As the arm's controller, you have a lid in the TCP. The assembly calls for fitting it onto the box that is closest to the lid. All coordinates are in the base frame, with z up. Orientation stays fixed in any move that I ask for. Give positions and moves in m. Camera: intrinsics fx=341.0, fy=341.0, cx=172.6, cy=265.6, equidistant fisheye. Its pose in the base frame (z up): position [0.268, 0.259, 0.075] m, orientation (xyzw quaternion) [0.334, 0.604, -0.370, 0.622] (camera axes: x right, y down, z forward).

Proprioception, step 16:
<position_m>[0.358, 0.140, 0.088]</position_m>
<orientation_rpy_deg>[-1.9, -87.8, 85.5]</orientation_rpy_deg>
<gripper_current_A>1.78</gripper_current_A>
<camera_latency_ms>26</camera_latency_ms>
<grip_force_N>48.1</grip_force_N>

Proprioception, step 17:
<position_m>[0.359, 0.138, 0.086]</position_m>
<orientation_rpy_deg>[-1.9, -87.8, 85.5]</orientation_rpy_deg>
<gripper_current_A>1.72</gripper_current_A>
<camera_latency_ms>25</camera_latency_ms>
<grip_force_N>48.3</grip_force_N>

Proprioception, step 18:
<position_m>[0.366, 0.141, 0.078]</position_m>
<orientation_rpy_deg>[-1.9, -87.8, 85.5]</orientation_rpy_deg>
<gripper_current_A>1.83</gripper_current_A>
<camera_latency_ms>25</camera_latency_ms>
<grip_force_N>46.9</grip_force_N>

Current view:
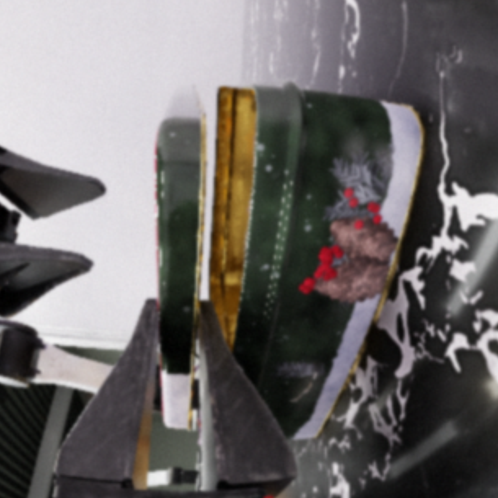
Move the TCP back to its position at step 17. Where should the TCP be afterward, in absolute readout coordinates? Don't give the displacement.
[0.359, 0.138, 0.086]
